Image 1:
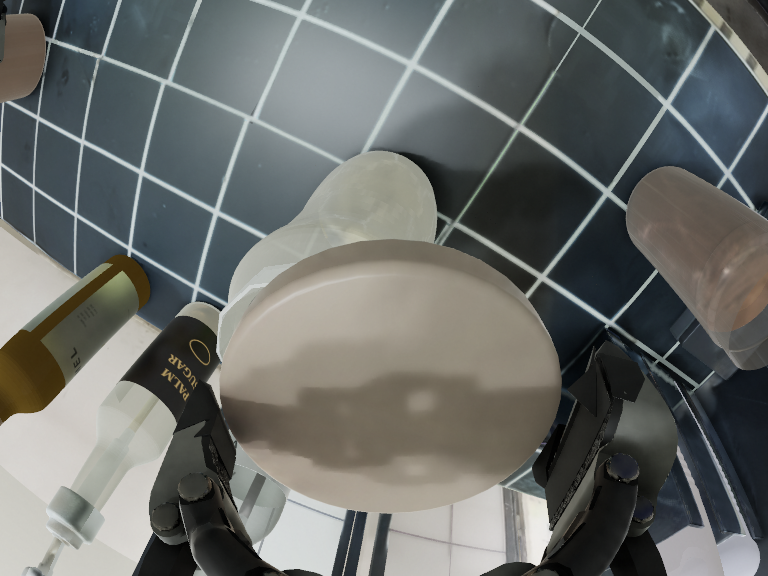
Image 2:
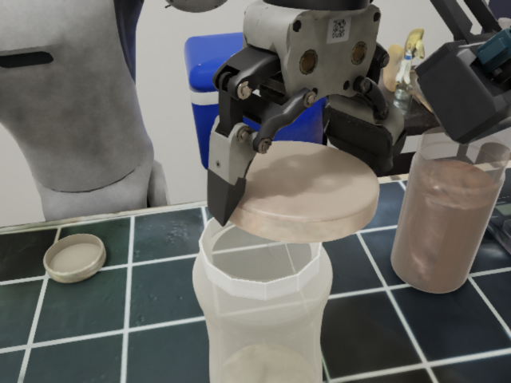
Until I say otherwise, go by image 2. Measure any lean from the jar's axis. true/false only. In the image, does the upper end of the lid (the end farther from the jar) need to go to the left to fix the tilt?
true
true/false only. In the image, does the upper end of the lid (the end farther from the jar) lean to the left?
false
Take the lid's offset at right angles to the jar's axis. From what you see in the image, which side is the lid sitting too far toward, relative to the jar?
The right
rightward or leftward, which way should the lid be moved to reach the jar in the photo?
leftward
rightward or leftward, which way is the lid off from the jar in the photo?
rightward
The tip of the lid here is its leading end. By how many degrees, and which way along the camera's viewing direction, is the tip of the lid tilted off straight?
6.9° toward the camera
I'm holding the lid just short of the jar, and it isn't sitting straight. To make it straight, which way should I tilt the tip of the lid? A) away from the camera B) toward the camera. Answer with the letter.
A
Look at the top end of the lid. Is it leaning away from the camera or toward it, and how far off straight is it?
Away from the camera, 6.9 degrees
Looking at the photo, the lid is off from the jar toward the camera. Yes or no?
No
